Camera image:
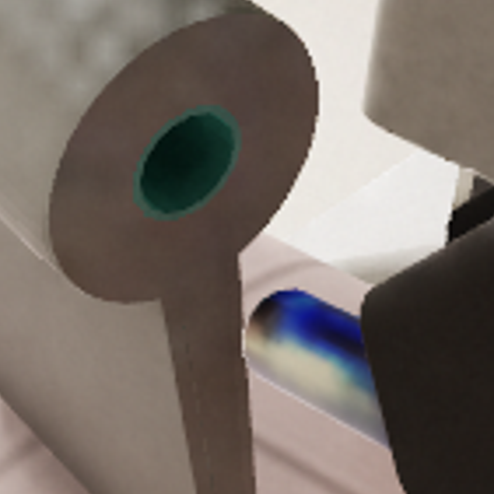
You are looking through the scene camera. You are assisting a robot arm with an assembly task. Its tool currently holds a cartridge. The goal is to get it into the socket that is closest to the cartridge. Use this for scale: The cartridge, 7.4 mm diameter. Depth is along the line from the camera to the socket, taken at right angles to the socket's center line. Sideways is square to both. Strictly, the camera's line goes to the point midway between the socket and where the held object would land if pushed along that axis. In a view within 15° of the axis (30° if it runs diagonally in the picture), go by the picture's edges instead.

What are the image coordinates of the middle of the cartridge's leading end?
(275, 331)
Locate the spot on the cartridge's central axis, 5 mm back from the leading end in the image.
(321, 354)
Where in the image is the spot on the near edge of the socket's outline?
(158, 139)
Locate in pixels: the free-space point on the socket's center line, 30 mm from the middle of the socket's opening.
(470, 386)
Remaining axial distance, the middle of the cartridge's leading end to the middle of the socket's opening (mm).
11.7 mm
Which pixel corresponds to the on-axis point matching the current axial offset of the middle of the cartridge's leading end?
(286, 241)
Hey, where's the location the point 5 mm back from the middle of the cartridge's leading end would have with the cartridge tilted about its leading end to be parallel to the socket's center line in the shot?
(320, 369)
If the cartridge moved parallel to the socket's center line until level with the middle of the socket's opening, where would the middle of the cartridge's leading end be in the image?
(180, 250)
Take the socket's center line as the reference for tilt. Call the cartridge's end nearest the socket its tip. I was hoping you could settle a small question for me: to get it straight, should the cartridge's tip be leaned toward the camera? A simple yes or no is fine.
Yes
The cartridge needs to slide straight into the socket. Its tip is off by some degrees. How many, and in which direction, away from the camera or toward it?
10 degrees, away from the camera.
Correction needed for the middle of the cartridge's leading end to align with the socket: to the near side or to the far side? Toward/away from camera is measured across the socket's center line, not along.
Near side
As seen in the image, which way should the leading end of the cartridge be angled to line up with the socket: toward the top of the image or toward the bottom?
top
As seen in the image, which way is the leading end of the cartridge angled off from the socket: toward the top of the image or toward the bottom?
bottom
